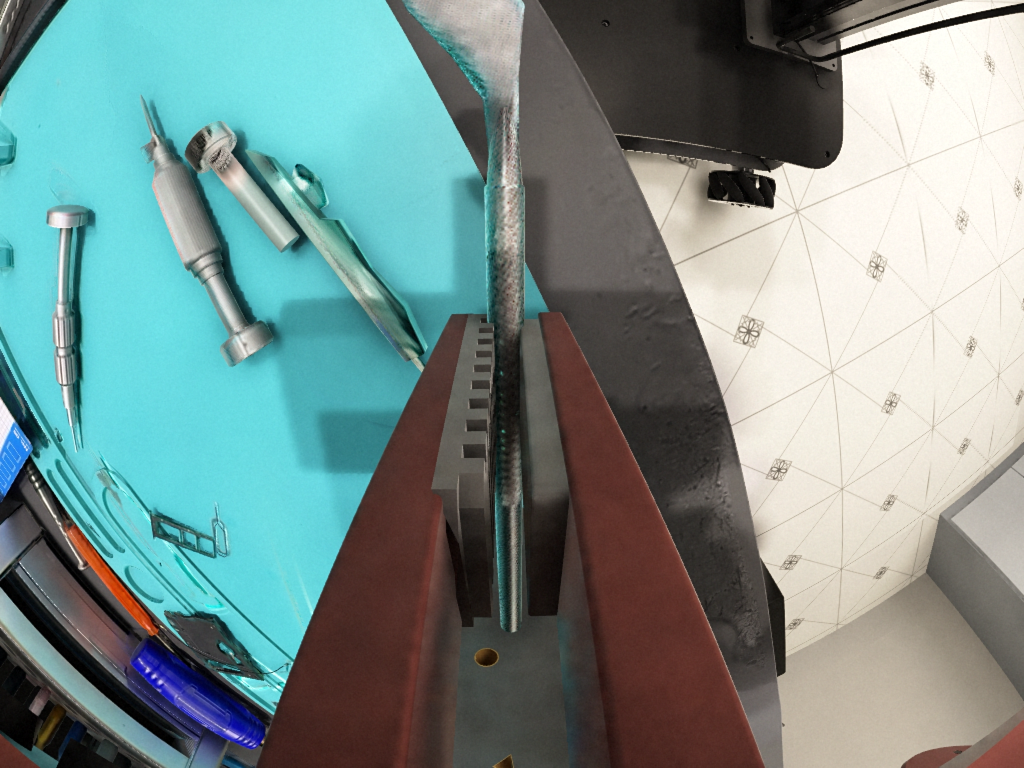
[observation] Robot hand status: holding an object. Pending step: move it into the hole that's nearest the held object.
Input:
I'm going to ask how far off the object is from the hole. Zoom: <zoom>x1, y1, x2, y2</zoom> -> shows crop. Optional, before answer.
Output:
<zoom>400, 540, 570, 710</zoom>
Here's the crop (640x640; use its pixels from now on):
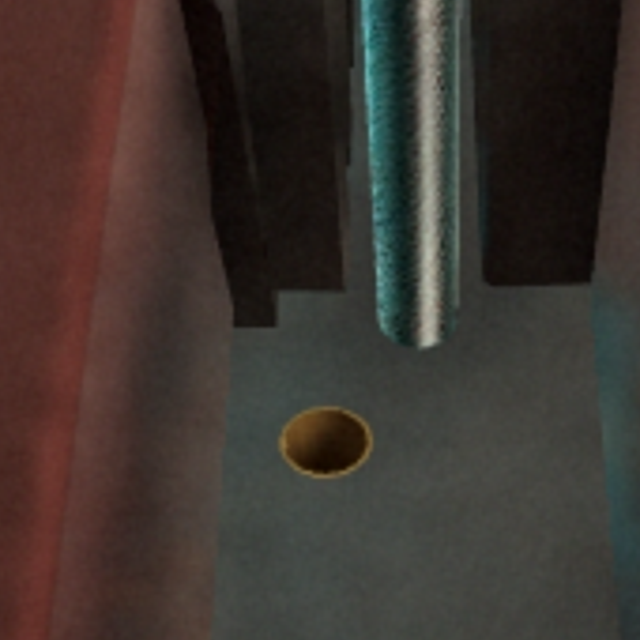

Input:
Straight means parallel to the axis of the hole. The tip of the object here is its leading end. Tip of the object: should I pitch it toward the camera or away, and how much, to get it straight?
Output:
Toward, 6°

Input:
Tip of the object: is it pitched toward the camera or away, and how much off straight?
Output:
Away, 6°

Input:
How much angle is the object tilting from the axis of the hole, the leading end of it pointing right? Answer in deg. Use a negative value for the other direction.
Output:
0

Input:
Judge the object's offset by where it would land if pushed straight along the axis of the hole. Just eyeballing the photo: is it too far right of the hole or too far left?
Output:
It's too far right.

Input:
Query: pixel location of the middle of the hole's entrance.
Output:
x=325, y=441

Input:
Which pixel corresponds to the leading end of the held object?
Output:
x=418, y=321

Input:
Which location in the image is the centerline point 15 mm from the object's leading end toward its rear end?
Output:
x=415, y=197

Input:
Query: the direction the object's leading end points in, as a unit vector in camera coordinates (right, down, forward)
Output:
[0.01, 0.88, 0.47]

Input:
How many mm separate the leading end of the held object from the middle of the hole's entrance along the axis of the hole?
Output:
15 mm

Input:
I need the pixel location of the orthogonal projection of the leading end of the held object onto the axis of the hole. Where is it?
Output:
x=312, y=323

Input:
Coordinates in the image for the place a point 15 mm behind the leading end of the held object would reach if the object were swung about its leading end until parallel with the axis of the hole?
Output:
x=412, y=179

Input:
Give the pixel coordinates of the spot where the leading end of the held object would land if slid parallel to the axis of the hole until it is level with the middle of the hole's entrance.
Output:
x=423, y=440
